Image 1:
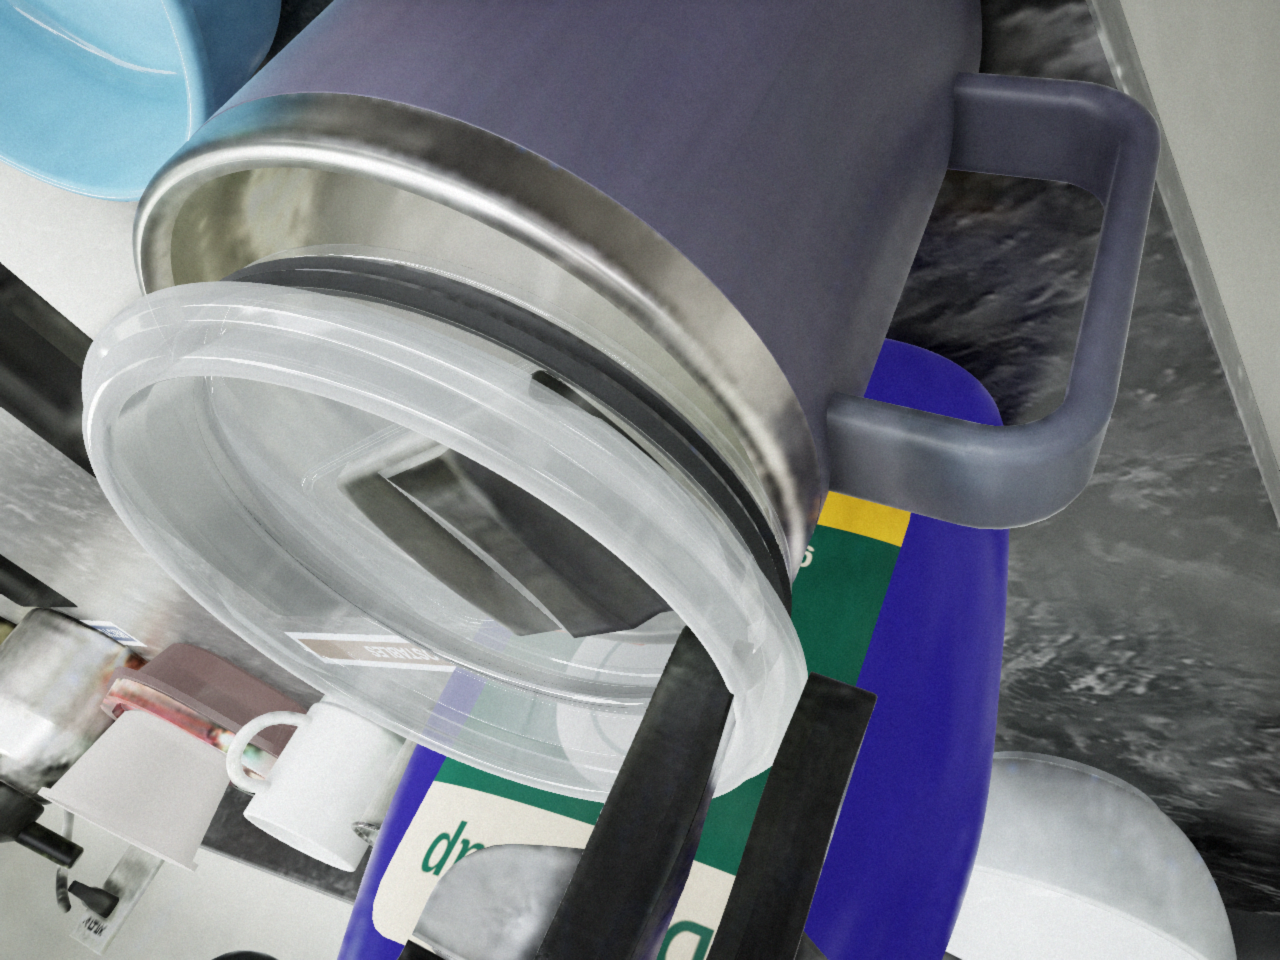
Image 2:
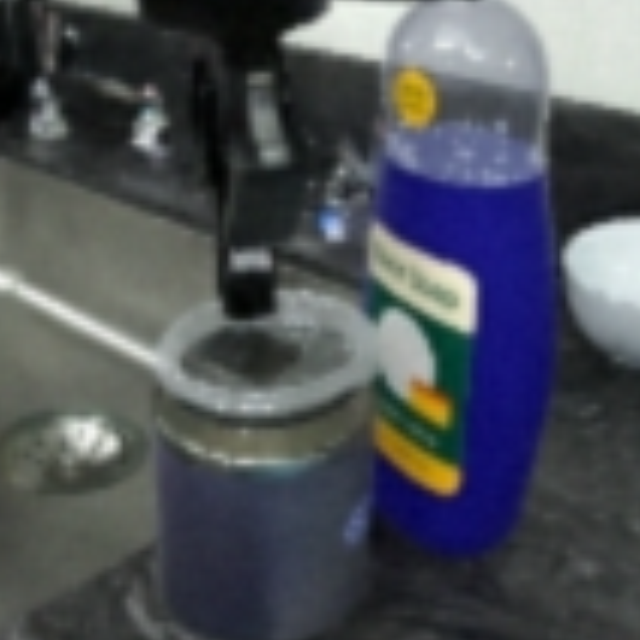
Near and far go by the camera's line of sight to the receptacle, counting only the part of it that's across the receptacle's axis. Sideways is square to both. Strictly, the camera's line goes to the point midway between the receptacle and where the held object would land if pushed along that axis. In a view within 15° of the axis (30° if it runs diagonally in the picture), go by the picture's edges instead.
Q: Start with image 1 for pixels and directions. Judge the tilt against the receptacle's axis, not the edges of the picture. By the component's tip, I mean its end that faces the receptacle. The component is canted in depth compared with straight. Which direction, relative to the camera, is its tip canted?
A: Away from the camera

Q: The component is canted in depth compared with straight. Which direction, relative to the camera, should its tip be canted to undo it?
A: Toward the camera

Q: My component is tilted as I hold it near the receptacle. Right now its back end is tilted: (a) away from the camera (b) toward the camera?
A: b

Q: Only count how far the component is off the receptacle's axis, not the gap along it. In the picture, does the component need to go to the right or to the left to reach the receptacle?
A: It needs to go to the left.

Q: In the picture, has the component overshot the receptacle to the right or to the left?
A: It has overshot to the right.
